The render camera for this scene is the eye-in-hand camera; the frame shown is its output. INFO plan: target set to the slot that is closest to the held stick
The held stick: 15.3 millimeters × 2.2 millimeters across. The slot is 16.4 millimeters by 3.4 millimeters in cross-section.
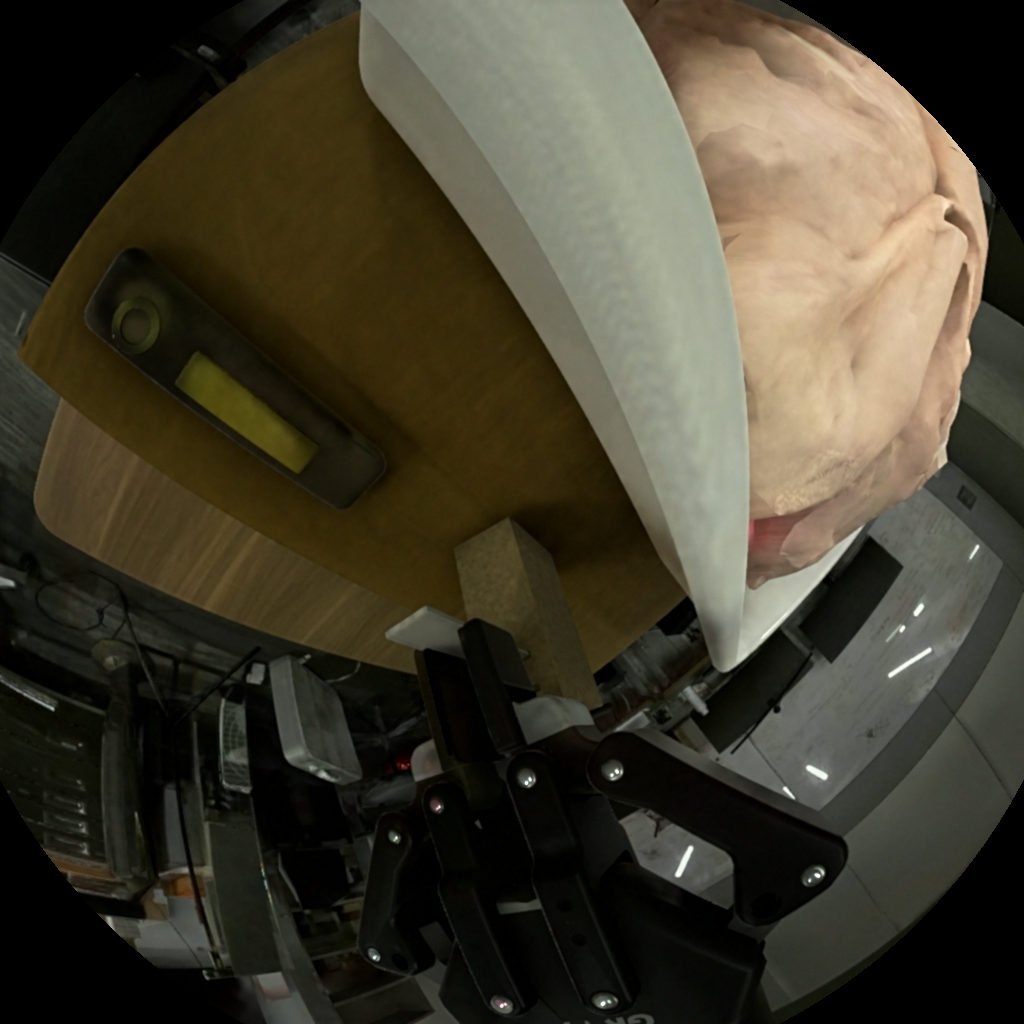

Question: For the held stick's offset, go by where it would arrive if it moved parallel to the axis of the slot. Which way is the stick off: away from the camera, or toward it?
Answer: toward
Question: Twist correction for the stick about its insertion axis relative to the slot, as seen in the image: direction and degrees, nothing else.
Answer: clockwise 6.6°
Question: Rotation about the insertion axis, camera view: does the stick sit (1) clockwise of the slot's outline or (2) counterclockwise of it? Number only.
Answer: 2
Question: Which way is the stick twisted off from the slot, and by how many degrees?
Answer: Counterclockwise, 6.6°
